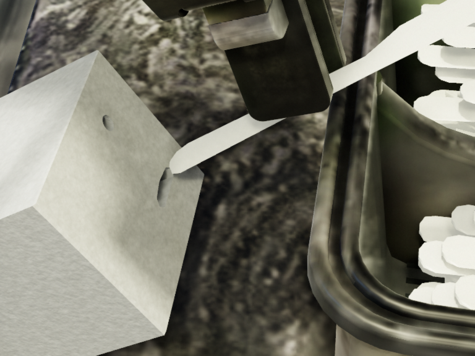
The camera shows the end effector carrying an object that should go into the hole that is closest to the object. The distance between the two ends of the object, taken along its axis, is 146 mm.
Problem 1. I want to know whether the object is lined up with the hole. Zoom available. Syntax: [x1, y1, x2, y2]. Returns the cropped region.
[120, 80, 280, 240]
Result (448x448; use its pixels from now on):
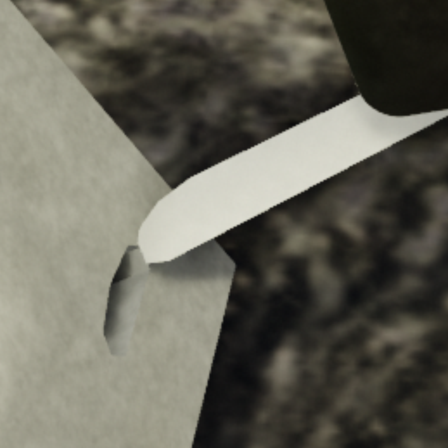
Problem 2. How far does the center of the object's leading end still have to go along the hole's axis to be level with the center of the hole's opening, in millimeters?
0.4 mm
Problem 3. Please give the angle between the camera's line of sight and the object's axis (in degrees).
58
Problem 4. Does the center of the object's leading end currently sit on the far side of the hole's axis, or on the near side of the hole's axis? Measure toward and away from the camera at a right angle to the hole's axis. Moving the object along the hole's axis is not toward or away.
far side
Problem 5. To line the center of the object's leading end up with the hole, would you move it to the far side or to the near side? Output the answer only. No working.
near side
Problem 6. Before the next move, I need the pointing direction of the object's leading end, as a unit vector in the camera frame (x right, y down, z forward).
[-0.78, 0.39, 0.49]
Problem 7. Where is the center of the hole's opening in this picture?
(124,297)
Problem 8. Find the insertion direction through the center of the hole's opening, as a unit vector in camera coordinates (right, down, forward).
[-0.83, 0.31, 0.47]
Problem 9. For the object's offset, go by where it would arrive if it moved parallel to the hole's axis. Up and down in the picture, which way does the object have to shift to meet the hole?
Down
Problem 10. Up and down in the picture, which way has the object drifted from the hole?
Up
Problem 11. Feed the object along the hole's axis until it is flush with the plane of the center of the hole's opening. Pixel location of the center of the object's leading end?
(139,238)
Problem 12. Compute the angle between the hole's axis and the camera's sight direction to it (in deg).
58
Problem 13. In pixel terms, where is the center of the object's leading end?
(142,237)
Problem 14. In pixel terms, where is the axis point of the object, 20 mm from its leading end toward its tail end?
(289,160)
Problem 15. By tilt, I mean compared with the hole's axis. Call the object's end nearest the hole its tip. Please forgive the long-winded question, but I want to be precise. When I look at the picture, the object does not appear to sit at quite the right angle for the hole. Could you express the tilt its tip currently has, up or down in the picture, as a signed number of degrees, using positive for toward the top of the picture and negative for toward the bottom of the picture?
-5°
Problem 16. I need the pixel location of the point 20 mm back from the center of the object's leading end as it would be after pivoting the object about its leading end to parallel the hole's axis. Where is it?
(298,174)
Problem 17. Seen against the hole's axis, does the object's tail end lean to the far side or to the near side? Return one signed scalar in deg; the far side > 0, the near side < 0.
-1
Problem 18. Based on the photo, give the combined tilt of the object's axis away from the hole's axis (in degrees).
5
